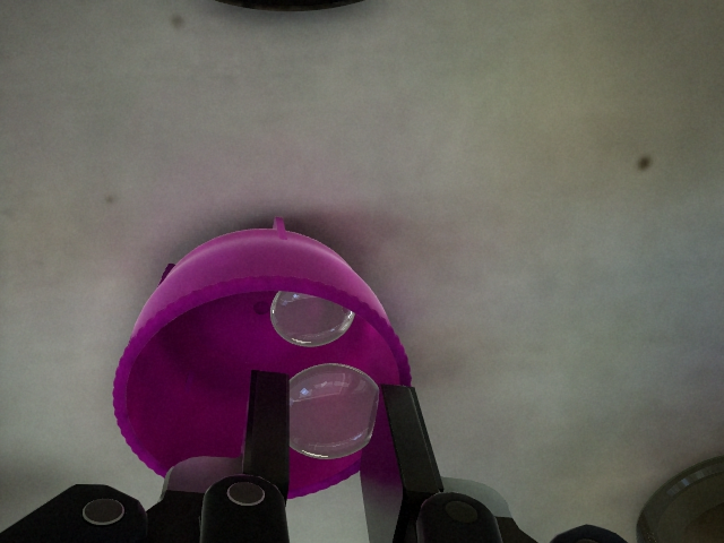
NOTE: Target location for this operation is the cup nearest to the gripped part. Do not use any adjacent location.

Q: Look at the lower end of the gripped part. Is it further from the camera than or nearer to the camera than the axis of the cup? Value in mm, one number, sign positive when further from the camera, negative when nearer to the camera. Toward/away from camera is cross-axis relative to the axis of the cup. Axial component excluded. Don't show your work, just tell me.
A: 0.7
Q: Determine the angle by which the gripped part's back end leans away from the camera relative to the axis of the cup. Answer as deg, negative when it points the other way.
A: -11
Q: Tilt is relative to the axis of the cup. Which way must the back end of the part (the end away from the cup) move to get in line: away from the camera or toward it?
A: Away from the camera
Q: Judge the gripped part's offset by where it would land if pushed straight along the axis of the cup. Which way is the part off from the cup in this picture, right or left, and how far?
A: Right, 12.4 mm
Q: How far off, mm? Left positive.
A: -12.4 mm
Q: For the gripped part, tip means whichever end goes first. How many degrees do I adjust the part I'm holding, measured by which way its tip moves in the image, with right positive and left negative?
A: -2°
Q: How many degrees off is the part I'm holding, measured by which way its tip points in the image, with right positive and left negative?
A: 2°
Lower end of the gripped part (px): (328, 405)
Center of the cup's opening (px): (266, 403)
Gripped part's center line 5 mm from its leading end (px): (330, 418)
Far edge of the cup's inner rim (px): (278, 495)
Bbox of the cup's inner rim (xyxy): [125, 292, 398, 496]
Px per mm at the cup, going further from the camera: 3.7
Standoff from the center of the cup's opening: 1.8 mm
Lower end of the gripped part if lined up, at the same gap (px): (266, 409)
